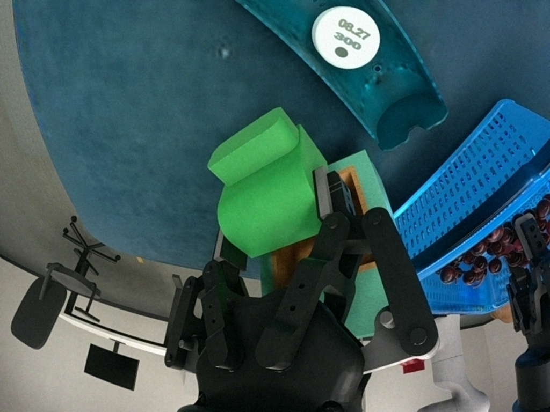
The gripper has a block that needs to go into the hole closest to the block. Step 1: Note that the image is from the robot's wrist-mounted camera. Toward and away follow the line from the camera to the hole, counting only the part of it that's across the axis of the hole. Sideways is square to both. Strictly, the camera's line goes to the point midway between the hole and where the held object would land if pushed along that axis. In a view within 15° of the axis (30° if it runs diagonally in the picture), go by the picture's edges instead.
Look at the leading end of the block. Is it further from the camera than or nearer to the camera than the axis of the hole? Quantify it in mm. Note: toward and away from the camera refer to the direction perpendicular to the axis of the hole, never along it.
Further, 18.7 mm

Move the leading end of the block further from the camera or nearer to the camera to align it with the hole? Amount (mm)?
Nearer, 18.7 mm

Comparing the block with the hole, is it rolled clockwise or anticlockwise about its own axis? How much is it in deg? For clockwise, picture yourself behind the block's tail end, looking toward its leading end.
Anticlockwise, 1 degree

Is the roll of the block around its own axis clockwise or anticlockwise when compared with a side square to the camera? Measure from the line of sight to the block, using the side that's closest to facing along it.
Clockwise

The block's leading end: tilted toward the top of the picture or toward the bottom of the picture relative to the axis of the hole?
Down

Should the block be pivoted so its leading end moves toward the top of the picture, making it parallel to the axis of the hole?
Yes

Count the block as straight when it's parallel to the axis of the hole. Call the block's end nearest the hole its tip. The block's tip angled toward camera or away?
toward

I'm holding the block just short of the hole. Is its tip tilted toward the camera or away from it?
Toward the camera.

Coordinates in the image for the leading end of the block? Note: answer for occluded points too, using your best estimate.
(291,207)

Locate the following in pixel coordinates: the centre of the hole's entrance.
(316,228)

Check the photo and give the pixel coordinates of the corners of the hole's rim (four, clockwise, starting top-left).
(271,203), (350,170), (375,261), (278,287)

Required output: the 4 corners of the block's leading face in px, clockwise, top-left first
(260,195), (326,161), (337,226), (251,258)

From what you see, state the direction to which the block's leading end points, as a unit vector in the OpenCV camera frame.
[0.58, 0.60, 0.55]

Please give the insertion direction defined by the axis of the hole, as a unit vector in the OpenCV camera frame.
[0.54, 0.41, 0.74]

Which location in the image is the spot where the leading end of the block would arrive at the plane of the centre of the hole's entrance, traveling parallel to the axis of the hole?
(299,214)

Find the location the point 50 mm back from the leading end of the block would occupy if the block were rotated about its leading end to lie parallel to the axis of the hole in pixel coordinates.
(246,171)
